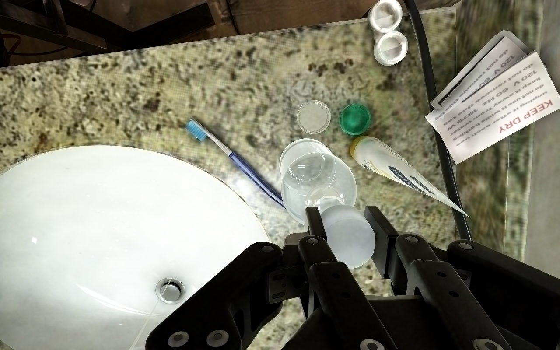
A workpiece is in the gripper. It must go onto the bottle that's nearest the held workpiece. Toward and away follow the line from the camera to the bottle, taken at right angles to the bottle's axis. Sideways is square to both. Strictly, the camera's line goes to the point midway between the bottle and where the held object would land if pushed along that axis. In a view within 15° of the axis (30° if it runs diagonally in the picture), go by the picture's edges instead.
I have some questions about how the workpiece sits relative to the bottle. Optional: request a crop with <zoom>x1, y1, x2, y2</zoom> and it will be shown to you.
<zoom>290, 170, 390, 270</zoom>
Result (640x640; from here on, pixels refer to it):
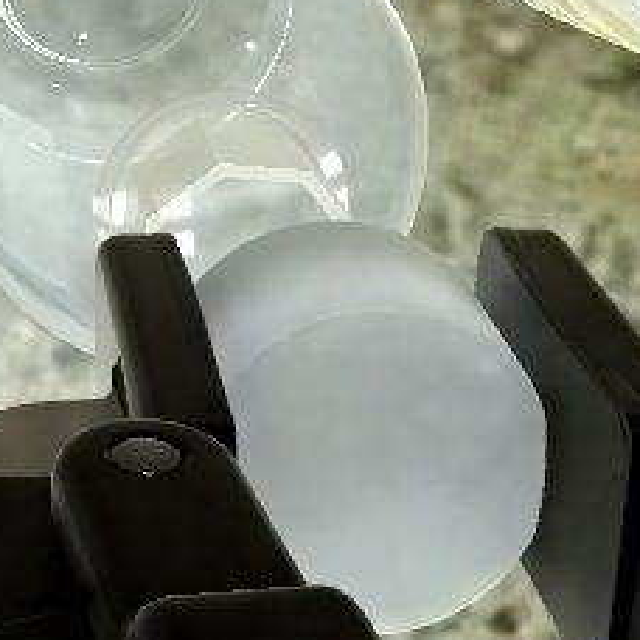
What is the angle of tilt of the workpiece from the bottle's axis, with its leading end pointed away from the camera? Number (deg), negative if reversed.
-1
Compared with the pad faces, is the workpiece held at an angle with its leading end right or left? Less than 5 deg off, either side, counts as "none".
none
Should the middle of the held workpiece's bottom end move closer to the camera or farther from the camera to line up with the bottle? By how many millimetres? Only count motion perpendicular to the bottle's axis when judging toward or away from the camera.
0.2 mm farther
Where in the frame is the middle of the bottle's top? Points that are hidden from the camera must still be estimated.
[250, 271]
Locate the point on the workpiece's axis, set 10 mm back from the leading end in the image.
[350, 430]
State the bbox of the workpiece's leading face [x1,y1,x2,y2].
[157, 219, 493, 527]
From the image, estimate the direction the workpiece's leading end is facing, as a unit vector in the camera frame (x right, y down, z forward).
[-0.01, -0.26, 0.97]
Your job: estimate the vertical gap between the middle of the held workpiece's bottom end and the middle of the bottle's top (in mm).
28.1
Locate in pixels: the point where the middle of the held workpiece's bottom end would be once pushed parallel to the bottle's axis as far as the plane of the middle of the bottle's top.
[268, 261]
